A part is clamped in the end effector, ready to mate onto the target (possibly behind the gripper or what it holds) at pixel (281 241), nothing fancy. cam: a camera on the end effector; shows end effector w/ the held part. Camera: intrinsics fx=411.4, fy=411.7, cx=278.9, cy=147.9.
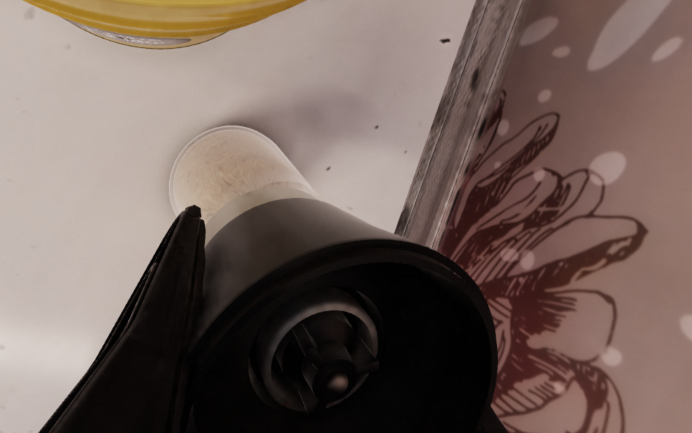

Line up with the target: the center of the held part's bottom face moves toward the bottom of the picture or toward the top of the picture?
Up
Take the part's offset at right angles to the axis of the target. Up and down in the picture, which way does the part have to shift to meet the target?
Up
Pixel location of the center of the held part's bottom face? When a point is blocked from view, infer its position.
(270, 261)
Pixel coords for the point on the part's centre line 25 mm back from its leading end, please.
(297, 310)
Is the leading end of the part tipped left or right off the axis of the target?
Right
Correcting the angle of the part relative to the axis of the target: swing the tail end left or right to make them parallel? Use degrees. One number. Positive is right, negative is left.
2
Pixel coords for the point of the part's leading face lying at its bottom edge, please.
(269, 331)
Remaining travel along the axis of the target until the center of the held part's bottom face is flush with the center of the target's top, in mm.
9.9 mm
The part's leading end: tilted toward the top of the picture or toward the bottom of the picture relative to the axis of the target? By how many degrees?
Up, 4°
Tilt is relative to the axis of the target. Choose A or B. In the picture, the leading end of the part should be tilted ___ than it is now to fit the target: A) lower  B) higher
A
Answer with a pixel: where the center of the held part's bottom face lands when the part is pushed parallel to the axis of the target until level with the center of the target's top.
(261, 249)
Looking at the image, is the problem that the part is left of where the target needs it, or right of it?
It's left of it.
